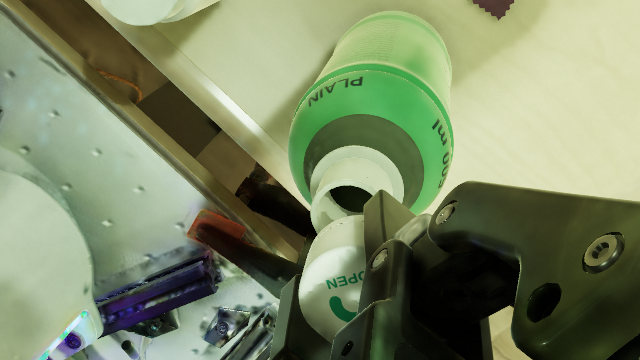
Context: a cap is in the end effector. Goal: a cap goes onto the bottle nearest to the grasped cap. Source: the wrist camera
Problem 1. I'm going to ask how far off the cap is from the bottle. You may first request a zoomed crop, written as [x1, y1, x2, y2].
[250, 100, 490, 340]
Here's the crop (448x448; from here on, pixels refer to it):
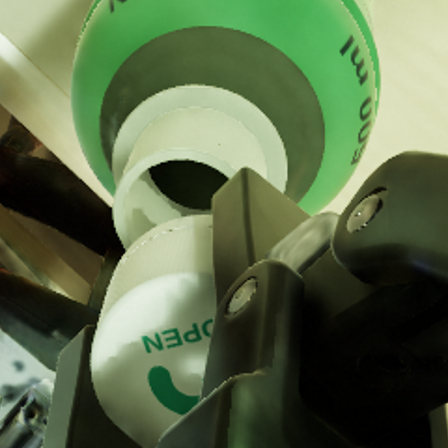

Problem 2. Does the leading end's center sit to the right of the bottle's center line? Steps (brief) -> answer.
Leading end at (208, 309), bottle at (184, 216)
Gap along the axis ≈ 26.9 mm
Pushed straight on, it lands at (226, 229)
Its miss has a component of 43.5 px right
Scale that way ≈ 5.88 px/mm
Offset = 43.5 / 5.88 = 7.4 mm
So: yes

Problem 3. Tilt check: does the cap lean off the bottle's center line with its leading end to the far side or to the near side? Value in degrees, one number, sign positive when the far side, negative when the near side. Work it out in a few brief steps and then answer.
If it were straight, the cap would be seen about 31° from end-on
It's seen about 25° from end-on
Its rear end leans 31 - 25 = 6° to the near side, so its leading end points to the far side
So: 6

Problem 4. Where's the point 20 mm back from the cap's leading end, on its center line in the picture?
(197, 371)

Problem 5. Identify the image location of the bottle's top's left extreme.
(112, 198)

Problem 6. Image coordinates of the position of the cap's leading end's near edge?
(232, 217)

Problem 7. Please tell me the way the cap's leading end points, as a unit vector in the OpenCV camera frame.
[0.14, -0.30, 0.94]

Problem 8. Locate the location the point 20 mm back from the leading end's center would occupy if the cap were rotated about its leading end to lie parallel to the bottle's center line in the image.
(192, 382)
